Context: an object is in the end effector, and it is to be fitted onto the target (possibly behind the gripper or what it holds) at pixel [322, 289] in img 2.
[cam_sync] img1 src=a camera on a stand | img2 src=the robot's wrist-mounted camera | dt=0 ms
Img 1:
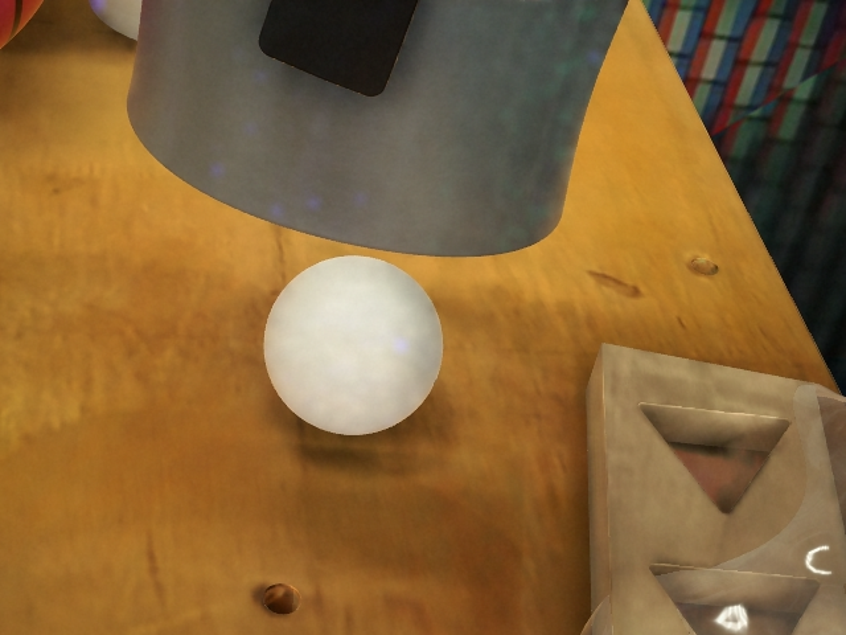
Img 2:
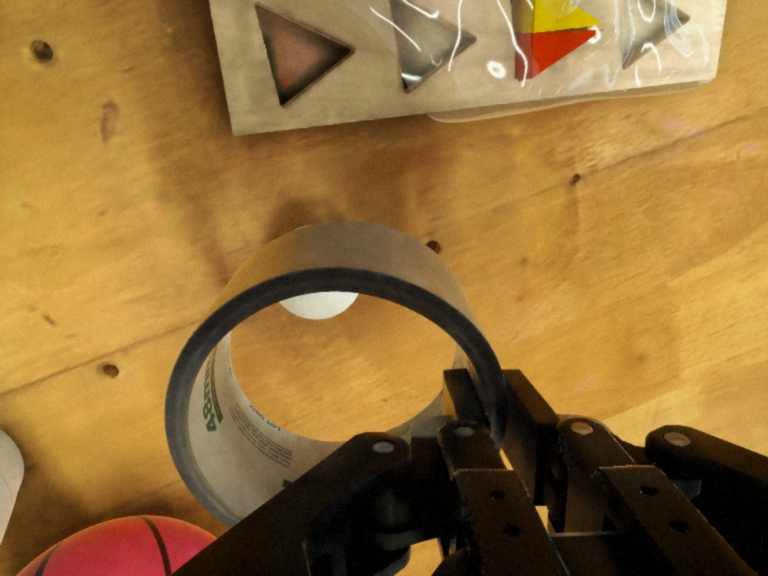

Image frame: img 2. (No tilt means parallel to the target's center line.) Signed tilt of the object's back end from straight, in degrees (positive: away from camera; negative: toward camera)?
-6°

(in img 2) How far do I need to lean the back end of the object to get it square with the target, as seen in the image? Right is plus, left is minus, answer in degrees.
11°

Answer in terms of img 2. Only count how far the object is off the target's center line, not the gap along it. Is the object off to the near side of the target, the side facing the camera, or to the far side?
far

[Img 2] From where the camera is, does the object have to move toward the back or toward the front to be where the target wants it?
front

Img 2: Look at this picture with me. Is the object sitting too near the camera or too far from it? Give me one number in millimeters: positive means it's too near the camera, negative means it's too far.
-8.6 mm
